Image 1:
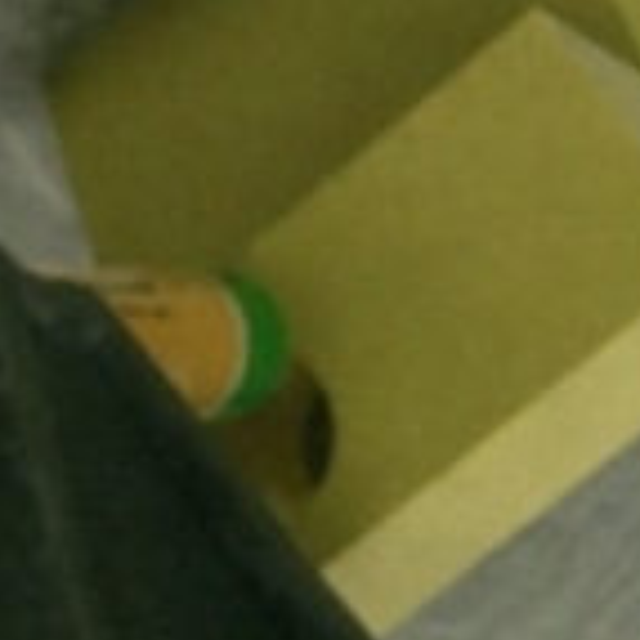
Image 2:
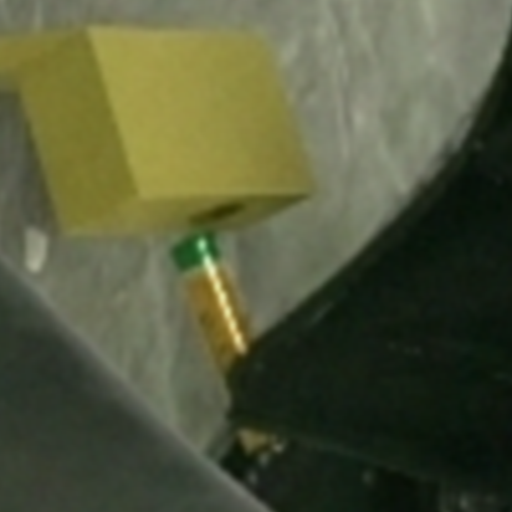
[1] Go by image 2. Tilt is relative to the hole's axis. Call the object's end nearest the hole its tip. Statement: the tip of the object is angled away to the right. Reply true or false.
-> false
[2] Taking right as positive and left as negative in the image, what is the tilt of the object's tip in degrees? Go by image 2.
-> -4°
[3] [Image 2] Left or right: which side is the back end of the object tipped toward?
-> Right
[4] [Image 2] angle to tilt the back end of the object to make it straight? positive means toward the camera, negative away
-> +7°
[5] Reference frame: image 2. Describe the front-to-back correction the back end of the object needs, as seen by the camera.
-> Leaning toward the camera
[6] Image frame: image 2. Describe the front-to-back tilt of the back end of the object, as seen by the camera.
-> Leaning away from the camera
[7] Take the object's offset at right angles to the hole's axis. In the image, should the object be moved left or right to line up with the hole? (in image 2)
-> Right
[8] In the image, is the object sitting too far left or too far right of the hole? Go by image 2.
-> Left
